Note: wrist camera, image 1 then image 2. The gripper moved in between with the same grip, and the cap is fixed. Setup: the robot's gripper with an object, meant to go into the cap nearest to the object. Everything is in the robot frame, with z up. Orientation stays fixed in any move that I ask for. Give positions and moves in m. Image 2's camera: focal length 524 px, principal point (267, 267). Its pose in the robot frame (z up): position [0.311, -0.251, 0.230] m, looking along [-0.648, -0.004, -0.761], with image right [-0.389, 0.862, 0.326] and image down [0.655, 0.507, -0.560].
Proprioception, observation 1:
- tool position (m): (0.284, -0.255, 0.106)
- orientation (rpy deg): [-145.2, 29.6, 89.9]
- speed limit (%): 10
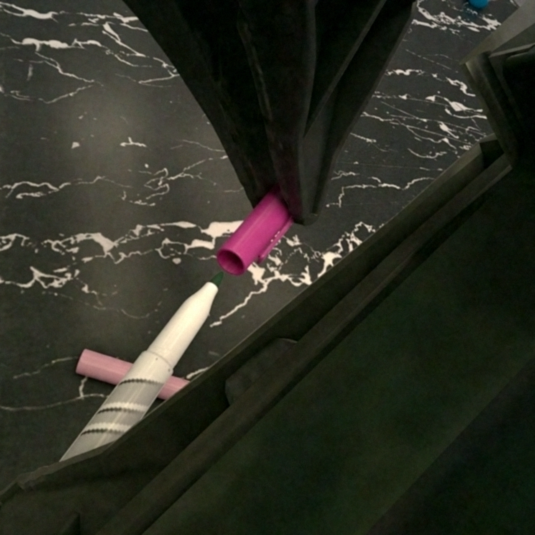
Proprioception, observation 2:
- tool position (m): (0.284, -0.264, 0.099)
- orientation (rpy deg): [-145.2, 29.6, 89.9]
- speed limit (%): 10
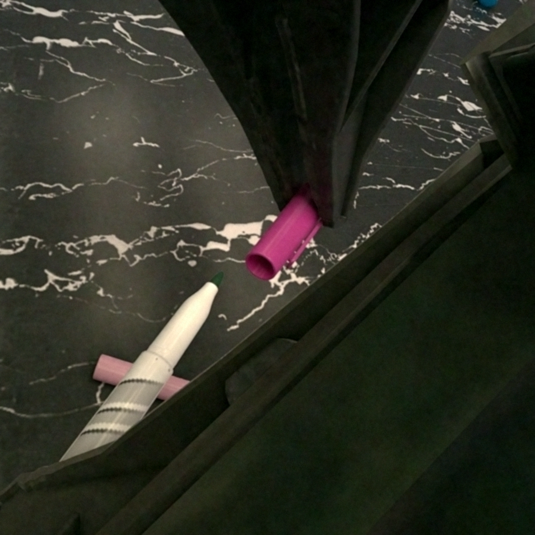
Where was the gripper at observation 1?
(0.284, -0.255, 0.106)
